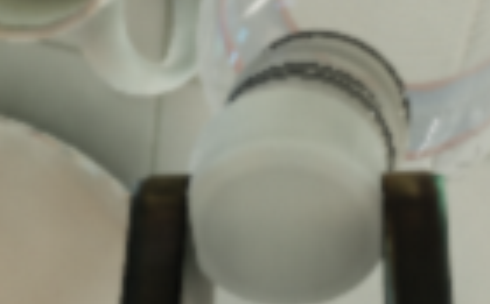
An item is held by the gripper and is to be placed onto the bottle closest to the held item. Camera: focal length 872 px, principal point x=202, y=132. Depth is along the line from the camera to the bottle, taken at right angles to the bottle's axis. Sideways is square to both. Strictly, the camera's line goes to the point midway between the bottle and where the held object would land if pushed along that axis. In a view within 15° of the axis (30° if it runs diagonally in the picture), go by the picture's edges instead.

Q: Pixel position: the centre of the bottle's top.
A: x=295, y=164

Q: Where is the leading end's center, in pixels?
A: x=286, y=173

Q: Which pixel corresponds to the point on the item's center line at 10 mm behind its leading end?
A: x=284, y=219

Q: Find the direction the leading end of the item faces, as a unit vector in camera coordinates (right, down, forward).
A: [0.11, -0.53, 0.84]

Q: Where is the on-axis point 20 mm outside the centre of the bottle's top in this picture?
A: x=252, y=244

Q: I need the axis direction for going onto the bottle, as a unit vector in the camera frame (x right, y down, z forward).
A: [0.34, -0.45, 0.83]

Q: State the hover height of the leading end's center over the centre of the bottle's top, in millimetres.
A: 5.2 mm

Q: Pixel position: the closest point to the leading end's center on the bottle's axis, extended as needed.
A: x=285, y=182

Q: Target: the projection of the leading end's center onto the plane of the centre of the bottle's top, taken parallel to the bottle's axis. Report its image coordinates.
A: x=296, y=154

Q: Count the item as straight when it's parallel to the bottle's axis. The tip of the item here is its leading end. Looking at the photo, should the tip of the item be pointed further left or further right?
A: It should be pointed further right.

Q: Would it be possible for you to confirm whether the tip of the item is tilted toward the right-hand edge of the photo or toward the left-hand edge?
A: It is tilted toward the left-hand edge.

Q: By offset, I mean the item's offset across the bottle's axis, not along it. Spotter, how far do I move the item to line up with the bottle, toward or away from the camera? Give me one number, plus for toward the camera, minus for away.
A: -1.5 mm

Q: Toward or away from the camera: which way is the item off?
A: Toward the camera
